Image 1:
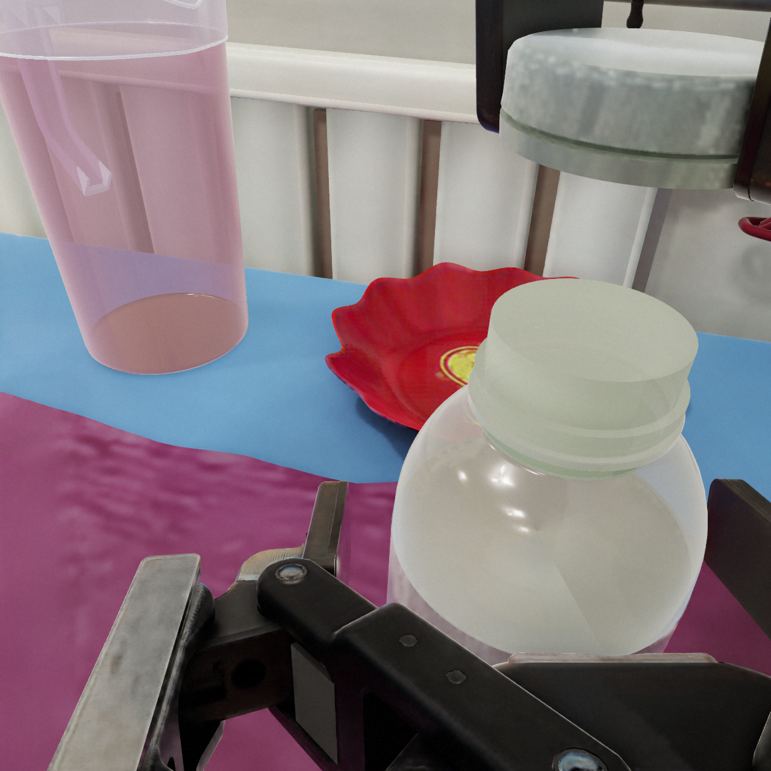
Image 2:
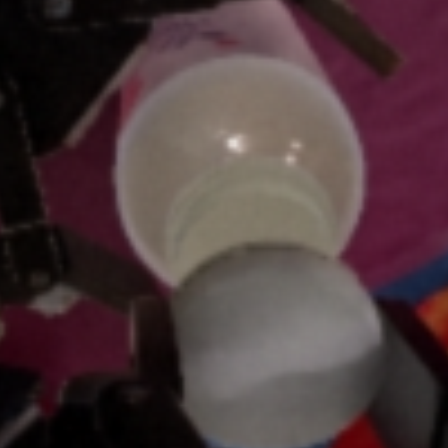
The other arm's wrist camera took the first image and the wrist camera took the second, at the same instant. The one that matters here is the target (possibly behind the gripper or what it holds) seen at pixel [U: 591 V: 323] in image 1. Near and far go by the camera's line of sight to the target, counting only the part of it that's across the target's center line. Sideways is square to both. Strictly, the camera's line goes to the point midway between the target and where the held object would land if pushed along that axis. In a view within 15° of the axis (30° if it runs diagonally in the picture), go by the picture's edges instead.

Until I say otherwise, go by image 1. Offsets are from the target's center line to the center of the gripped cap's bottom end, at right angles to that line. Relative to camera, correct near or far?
Far

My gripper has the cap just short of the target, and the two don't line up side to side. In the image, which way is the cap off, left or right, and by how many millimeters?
Right, 0.7 mm
